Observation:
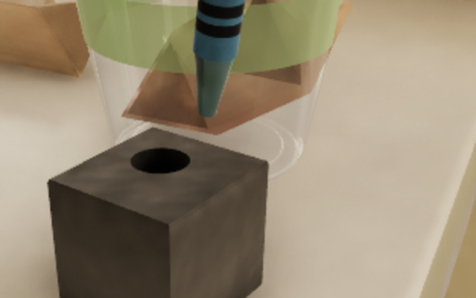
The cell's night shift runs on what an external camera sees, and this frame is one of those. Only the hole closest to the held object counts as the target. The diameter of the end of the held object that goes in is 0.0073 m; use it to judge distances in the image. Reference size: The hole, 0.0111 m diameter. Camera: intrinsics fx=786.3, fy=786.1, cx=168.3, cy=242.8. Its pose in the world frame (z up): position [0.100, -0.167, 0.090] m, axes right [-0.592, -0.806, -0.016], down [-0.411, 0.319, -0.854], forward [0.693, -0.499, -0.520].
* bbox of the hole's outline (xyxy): [130, 147, 190, 173]

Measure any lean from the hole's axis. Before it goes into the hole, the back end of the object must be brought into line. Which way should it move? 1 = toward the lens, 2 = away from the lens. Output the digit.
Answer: 2

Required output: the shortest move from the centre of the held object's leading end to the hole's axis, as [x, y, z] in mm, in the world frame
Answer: [2.2, 9.2, 0.0]
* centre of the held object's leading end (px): [206, 114]

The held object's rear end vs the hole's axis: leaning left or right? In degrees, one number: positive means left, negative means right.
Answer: -6
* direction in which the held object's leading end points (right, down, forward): [-0.08, 0.76, 0.65]
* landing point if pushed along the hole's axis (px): [206, 151]
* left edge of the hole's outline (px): [130, 160]

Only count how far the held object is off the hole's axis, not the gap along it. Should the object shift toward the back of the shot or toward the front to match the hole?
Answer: Toward the front

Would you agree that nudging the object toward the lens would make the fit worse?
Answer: No

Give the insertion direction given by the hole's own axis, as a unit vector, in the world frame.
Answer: [0.00, 0.00, -1.00]
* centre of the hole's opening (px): [160, 160]

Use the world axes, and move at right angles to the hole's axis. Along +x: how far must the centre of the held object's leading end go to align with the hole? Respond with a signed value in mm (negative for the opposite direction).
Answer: +2.2
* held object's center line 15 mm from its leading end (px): [216, 39]

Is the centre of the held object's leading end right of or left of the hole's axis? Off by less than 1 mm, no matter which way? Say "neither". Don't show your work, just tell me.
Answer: right
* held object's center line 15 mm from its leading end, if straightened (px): [207, 33]
